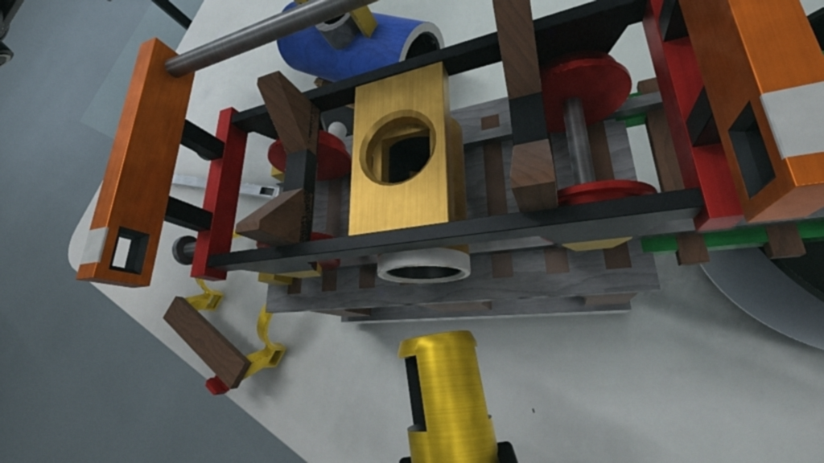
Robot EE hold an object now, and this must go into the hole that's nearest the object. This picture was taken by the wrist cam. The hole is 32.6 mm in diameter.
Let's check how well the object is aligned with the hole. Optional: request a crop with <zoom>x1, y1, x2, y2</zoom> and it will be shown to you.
<zoom>270, 130, 600, 460</zoom>
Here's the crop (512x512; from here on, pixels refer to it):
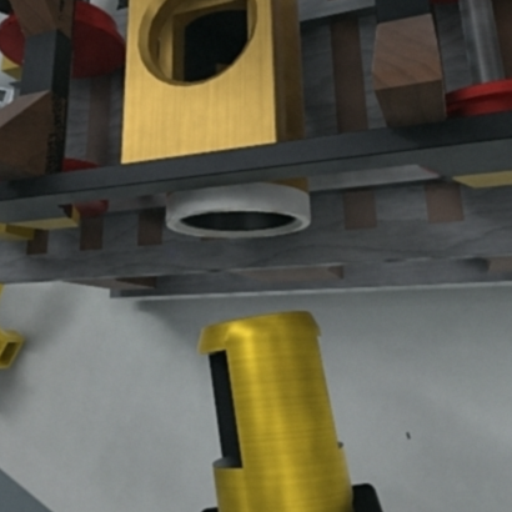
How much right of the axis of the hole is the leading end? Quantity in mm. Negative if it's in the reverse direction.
4.2
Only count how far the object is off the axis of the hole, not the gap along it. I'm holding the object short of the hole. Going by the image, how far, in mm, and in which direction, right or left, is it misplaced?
4.2 mm, right
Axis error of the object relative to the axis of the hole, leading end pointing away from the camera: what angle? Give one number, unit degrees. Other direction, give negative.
2.7
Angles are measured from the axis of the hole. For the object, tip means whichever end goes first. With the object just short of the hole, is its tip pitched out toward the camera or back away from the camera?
Back away from the camera
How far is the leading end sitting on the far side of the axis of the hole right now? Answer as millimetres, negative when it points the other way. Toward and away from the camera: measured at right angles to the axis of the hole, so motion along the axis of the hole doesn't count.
-5.4
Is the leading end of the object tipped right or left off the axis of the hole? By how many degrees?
7.7° left
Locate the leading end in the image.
[255, 320]
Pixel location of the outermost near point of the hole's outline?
[236, 211]
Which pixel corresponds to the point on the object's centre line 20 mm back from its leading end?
[269, 402]
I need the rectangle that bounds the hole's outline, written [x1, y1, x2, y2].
[176, 211, 299, 234]
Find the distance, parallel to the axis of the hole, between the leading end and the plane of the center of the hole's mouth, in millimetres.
26.6 mm
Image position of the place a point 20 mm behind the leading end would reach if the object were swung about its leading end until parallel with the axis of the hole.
[258, 403]
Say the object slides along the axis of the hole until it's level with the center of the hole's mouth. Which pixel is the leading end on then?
[252, 220]
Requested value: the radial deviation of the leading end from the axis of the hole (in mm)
6.9
